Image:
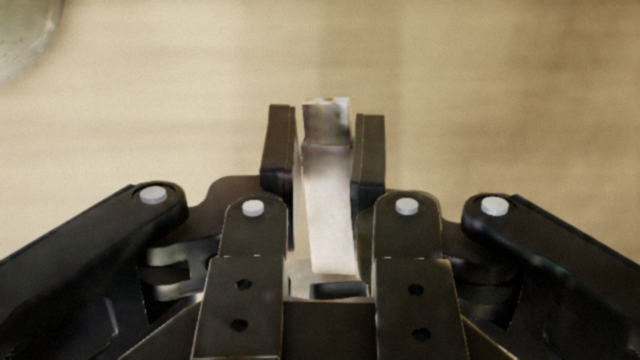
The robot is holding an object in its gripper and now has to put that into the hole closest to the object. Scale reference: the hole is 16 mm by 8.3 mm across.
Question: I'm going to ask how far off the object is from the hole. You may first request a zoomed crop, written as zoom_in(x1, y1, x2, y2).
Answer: zoom_in(220, 80, 500, 360)
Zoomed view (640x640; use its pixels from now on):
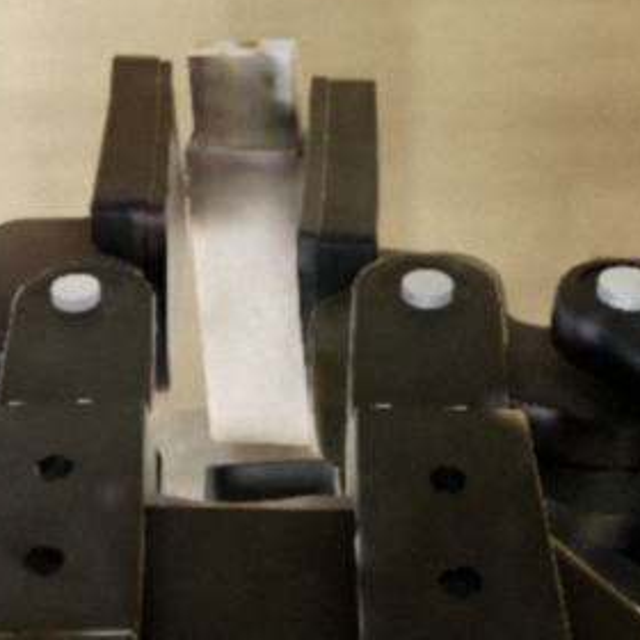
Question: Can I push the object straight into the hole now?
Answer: Not yet. Twist the object 8.4° anticlockwise, as seen from its back end. Move the object 6 mm toward the viewer. Then guide it straight in.
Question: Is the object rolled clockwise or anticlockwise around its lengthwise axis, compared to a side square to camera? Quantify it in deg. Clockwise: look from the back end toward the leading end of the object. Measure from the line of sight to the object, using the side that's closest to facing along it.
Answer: 10.7° clockwise
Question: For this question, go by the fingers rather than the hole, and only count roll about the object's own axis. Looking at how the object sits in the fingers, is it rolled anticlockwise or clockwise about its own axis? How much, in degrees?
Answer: 8.1° clockwise
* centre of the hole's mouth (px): [275, 485]
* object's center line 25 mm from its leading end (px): [259, 267]
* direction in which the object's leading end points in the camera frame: [0.07, 0.87, 0.49]
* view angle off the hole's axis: 49.0°
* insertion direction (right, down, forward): [0.09, 0.85, 0.51]
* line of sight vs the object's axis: 52.8°
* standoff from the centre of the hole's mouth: 3 mm
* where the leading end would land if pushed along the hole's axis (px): [273, 453]
